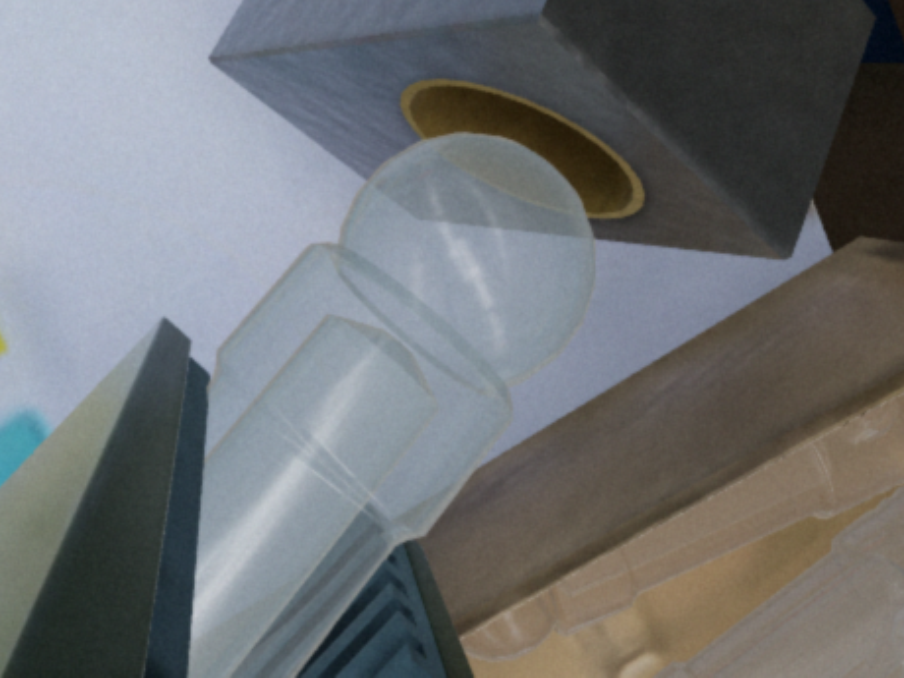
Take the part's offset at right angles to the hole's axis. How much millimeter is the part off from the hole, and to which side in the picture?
3 mm to the right
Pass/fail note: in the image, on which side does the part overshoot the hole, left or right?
Right
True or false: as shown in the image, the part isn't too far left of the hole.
True
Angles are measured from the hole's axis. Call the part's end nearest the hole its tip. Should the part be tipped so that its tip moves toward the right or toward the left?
Its tip should move toward the left.
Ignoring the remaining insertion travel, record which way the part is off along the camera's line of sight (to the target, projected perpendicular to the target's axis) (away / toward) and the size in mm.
Toward, 5 mm
